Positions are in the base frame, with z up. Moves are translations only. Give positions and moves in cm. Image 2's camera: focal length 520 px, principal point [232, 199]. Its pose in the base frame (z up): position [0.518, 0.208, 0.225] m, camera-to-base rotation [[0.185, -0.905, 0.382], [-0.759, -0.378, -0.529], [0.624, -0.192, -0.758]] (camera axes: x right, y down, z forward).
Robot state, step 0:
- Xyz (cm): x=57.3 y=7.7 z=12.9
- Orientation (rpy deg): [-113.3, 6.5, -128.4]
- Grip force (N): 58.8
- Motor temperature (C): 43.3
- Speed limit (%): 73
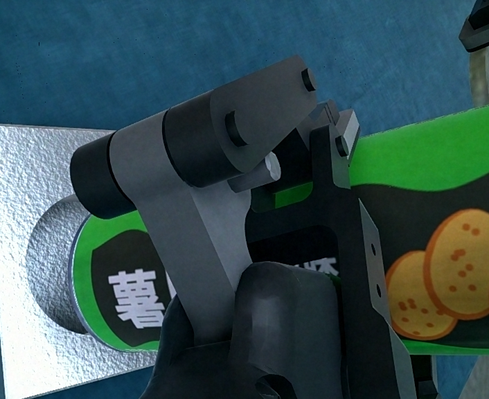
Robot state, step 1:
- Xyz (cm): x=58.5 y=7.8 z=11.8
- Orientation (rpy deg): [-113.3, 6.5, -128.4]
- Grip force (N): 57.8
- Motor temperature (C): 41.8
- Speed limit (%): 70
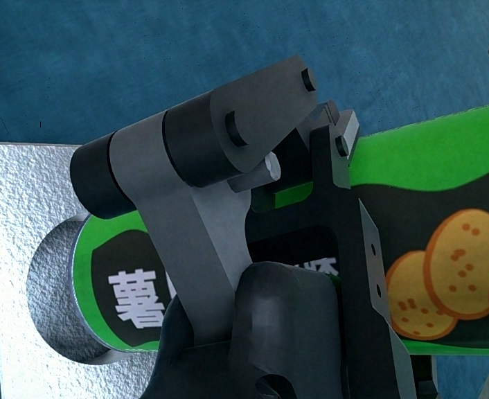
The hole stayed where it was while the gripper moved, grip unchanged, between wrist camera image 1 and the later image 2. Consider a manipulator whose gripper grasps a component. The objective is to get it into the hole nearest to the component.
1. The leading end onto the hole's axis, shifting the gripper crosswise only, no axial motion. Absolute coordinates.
x=57.9 y=8.3 z=11.8
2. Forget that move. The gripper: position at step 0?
x=57.3 y=7.7 z=12.9
